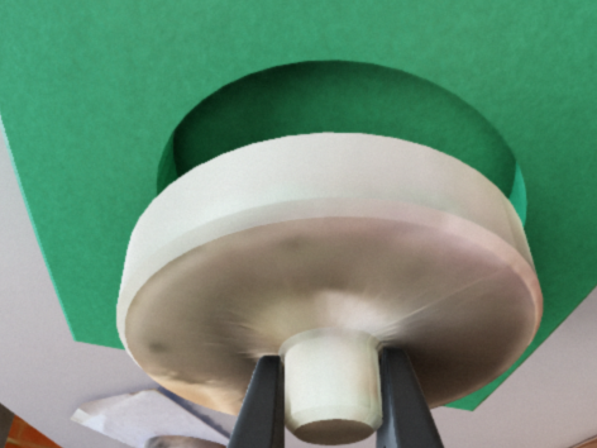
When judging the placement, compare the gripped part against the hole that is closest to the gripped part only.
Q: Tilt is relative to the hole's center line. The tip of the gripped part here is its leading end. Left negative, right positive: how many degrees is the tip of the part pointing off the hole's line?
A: -7°
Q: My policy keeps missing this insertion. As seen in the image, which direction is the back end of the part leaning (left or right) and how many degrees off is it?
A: Right, 7 degrees
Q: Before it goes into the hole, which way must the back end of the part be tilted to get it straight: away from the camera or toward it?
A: The back end must be tilted 2° toward the camera.
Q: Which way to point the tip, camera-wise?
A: Away from the camera.
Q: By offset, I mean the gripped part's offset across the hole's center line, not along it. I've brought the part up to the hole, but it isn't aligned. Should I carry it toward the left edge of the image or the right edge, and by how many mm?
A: The right edge, 1.0 mm
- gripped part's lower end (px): (328, 281)
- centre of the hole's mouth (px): (339, 222)
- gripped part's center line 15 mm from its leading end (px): (331, 359)
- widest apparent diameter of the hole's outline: 371 px
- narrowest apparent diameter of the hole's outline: 262 px
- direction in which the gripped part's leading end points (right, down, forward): [0.03, -0.89, 0.45]
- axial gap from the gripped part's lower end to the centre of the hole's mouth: 14.6 mm
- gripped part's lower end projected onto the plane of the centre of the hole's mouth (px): (334, 220)
